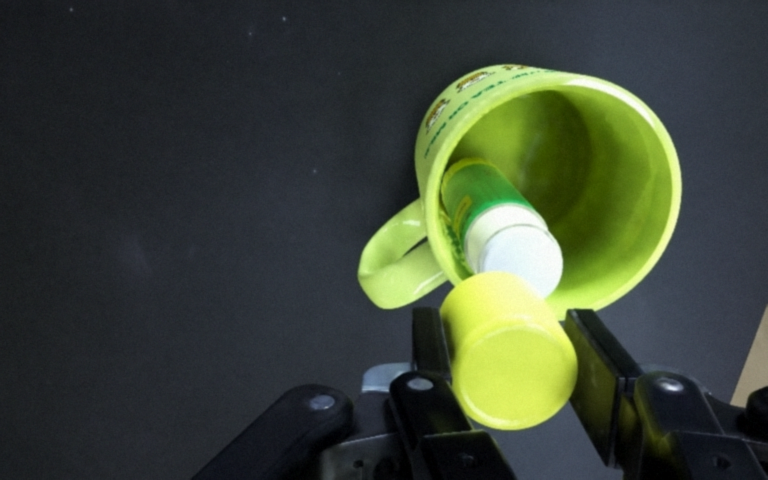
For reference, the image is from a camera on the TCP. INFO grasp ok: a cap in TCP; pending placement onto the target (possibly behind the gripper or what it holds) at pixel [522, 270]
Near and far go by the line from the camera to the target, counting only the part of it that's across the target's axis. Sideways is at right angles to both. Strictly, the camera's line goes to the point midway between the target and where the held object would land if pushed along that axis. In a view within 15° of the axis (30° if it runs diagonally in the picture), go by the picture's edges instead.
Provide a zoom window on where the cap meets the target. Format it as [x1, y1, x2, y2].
[340, 140, 640, 440]
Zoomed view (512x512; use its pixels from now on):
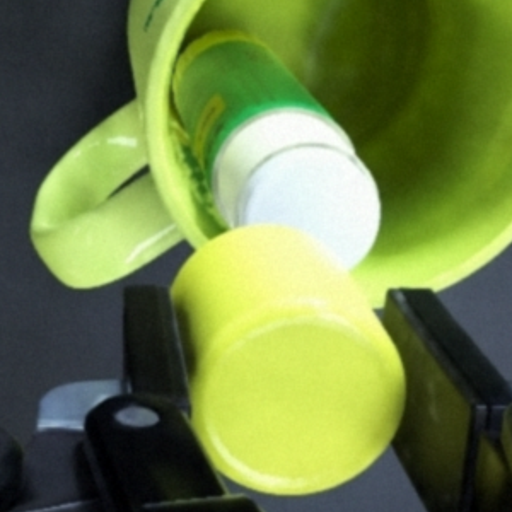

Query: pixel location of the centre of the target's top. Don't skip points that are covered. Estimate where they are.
(312, 222)

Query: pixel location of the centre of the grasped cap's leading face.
(260, 313)

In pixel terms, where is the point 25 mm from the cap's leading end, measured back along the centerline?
(291, 387)

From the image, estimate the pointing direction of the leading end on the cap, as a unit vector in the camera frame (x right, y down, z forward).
[-0.01, -0.29, 0.96]

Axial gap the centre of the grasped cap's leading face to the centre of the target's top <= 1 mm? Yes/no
No

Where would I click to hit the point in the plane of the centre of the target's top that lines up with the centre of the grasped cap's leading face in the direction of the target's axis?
(239, 258)

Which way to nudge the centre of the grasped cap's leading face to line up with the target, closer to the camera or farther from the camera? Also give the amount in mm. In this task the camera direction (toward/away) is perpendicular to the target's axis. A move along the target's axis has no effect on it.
Closer, 0.4 mm

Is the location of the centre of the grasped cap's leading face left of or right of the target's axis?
Left

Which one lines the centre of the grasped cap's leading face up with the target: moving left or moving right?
Right
